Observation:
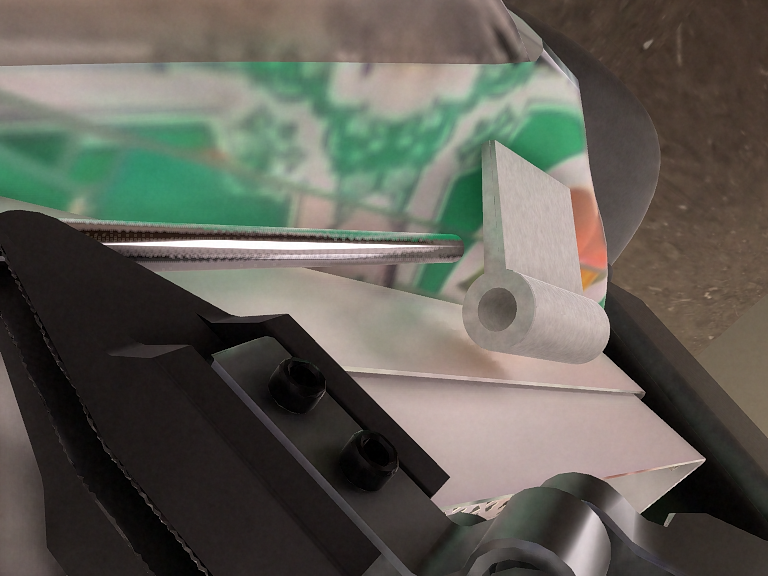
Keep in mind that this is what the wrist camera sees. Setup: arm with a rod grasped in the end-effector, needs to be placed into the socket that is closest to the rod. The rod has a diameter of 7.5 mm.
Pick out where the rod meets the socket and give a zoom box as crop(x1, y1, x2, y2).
crop(360, 170, 590, 400)
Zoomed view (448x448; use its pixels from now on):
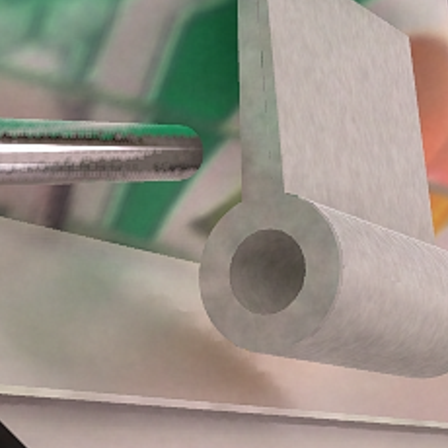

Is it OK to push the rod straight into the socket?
No. Swing the rod's rear end 10° up in the image and 8° farther from the camera, pivoting on its leading end. Shift the rod 1.17 cm down in the image and 1.69 cm closer to the camera. Then guide it straight in.
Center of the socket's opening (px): (266, 271)
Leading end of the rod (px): (179, 152)
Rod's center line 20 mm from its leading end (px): (100, 152)
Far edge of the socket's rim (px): (231, 259)
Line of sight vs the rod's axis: 29°
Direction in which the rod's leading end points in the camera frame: [0.58, -0.05, 0.81]
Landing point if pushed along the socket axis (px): (193, 158)
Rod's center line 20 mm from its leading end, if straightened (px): (90, 120)
